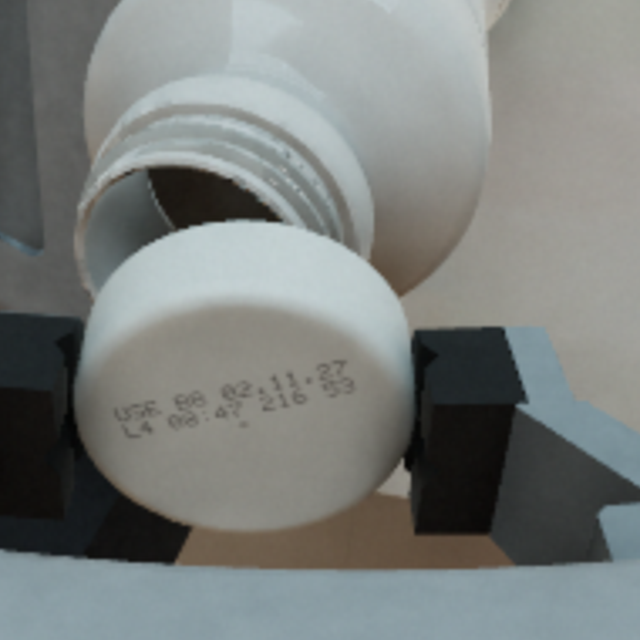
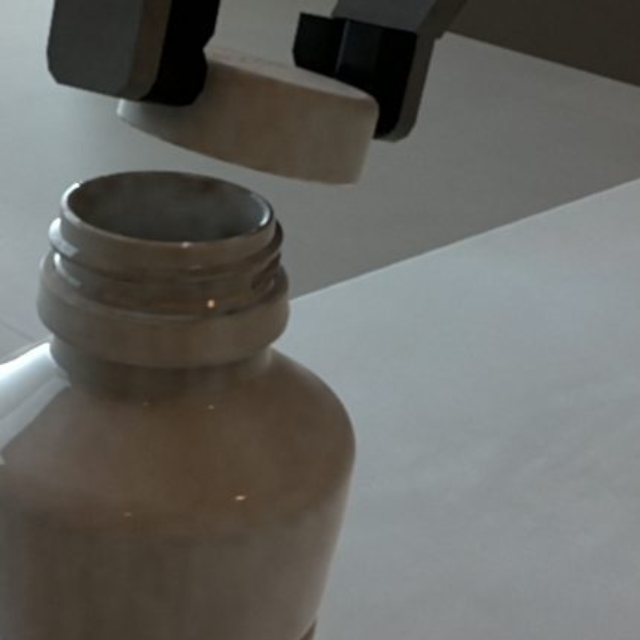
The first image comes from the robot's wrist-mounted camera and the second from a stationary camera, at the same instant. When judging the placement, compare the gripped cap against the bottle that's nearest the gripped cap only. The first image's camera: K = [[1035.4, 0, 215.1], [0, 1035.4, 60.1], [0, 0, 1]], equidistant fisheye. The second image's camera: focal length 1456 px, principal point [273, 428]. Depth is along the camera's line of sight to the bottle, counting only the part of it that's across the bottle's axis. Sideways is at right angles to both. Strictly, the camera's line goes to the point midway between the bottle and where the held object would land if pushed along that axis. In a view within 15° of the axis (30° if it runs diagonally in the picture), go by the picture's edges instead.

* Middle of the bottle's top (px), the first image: [190, 274]
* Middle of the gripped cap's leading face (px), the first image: [247, 355]
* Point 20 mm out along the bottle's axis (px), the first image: [128, 366]
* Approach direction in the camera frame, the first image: [0.32, -0.35, 0.88]
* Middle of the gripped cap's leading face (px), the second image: [239, 148]
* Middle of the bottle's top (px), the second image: [168, 204]
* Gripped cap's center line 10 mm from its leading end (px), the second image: [256, 84]
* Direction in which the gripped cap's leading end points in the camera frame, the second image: [-0.27, 0.91, 0.30]
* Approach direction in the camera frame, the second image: [-0.08, 0.87, 0.48]
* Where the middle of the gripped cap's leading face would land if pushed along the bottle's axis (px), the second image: [235, 199]
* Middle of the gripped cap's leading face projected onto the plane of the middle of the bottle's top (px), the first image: [267, 316]
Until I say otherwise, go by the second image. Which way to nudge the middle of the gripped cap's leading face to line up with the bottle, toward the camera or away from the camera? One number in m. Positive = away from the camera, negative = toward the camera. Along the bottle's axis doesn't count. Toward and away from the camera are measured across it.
-0.004
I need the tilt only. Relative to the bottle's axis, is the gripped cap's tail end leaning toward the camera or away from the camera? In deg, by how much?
Away, 10 deg
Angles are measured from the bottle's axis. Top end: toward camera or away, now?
away
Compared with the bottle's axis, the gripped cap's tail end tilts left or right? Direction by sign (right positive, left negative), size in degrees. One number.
12
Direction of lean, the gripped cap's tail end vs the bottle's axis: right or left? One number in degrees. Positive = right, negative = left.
12
